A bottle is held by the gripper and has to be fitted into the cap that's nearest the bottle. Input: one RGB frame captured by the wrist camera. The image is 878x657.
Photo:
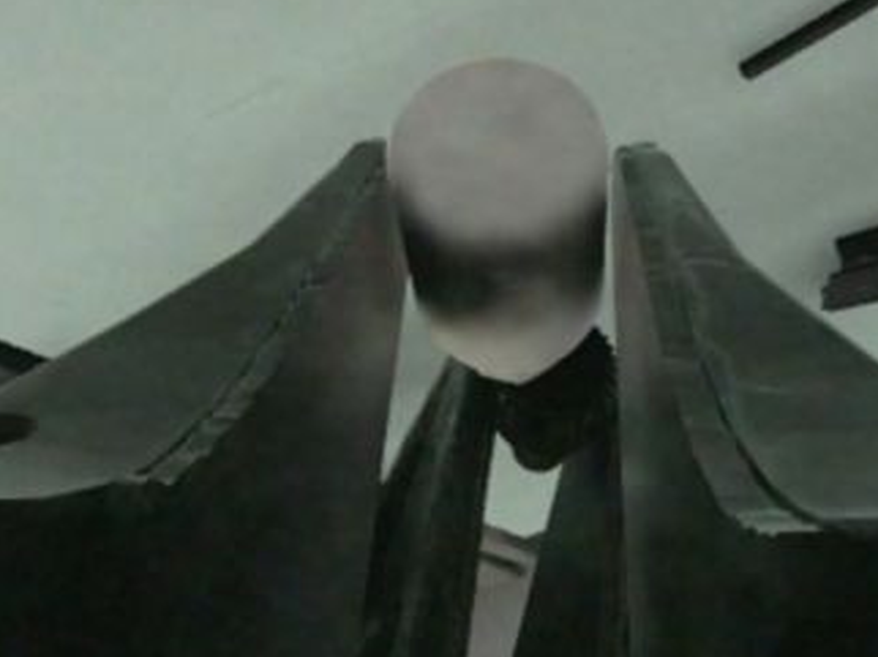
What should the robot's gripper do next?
Tilt the bottle's rear end 5° to the right and 7° further from the camera, pivoting on its leading end. Shift the bottle 5.3 mm to the right and 2.9 mm further from the camera. Then slide it straight in.
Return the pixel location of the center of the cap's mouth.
x=555, y=362
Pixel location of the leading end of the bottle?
x=513, y=335
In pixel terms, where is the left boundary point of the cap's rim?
x=499, y=352
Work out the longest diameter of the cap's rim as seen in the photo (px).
111
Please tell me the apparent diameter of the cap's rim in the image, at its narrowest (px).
96
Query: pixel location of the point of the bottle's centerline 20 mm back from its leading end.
x=506, y=253
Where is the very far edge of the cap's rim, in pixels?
x=562, y=315
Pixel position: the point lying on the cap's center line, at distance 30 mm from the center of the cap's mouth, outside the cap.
x=582, y=218
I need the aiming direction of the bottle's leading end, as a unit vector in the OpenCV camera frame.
[-0.02, 0.50, 0.87]
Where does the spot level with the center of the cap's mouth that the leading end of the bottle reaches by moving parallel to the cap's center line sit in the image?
x=508, y=375
